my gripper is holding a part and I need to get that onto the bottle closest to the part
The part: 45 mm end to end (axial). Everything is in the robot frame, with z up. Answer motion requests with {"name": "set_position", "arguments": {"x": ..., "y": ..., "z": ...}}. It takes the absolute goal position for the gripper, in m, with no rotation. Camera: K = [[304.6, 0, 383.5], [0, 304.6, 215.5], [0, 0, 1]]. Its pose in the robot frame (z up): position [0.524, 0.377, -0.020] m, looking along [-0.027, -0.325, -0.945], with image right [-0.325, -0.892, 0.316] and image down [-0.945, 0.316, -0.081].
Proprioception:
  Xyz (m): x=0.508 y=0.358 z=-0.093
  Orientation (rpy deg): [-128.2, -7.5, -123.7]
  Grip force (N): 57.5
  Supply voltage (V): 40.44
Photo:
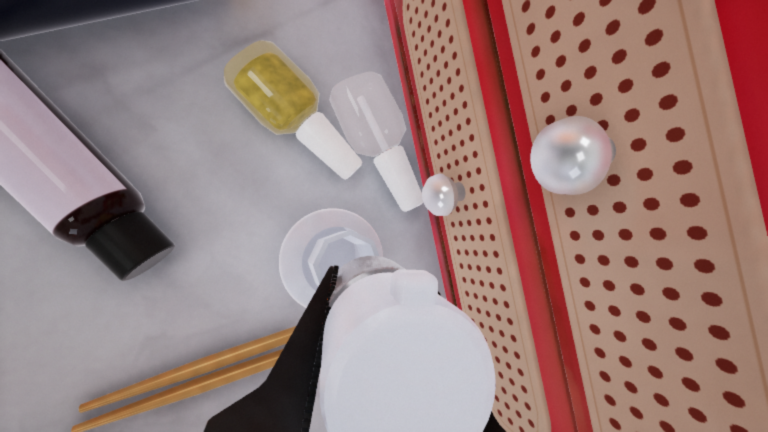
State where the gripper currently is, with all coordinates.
x=0.508 y=0.358 z=-0.093
